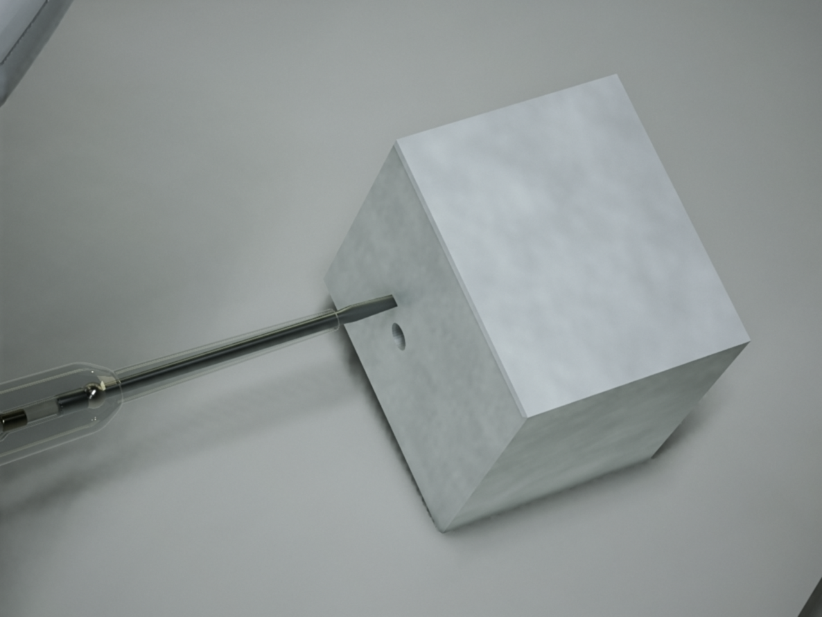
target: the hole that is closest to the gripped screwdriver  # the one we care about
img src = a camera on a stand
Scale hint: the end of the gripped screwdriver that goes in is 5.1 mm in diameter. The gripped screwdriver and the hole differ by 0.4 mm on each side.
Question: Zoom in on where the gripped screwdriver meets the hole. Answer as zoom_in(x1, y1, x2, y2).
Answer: zoom_in(220, 220, 420, 420)
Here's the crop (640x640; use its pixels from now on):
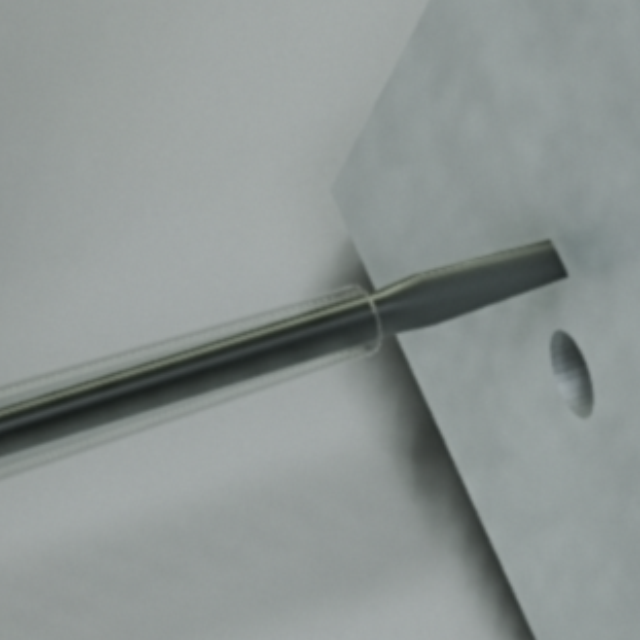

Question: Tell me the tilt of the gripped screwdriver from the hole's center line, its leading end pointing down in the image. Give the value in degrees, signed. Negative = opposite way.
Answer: 0.4

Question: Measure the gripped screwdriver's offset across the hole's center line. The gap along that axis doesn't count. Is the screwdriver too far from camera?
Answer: No

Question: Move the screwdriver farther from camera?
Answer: Yes

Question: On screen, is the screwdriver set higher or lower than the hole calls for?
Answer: higher

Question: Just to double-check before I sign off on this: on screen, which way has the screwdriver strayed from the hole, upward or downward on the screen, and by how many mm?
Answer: Upward, 7 mm
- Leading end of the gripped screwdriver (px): (558, 258)
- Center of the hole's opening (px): (571, 374)
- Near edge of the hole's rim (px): (588, 369)
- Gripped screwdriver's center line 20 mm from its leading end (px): (272, 347)
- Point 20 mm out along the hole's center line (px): (286, 467)
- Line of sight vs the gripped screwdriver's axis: 66.5°

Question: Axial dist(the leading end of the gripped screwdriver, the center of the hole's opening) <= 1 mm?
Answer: Yes
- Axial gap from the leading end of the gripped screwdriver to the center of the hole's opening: 1 mm
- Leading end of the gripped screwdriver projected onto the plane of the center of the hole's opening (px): (567, 255)
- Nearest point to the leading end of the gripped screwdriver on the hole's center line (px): (562, 377)
